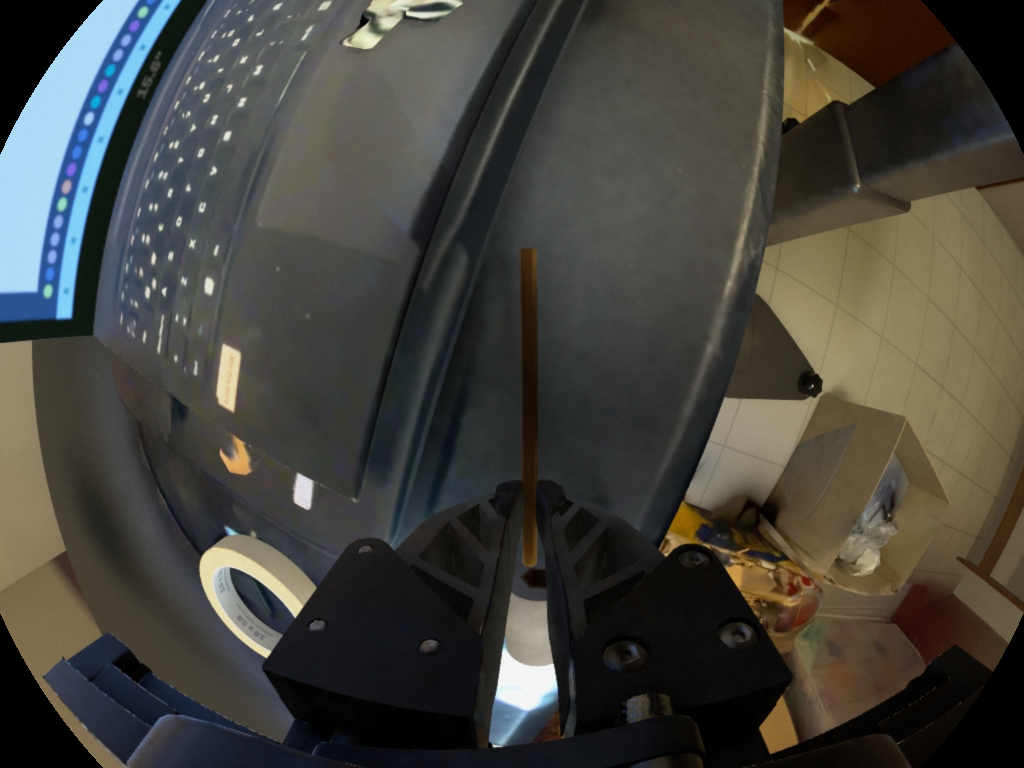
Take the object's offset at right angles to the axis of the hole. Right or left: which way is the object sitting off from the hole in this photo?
left
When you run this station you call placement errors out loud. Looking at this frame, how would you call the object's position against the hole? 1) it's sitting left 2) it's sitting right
1
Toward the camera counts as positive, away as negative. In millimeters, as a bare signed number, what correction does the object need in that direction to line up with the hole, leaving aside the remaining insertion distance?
-1.7
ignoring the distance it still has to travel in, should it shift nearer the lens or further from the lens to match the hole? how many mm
further from the lens, 1.7 mm
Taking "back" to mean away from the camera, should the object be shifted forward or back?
back
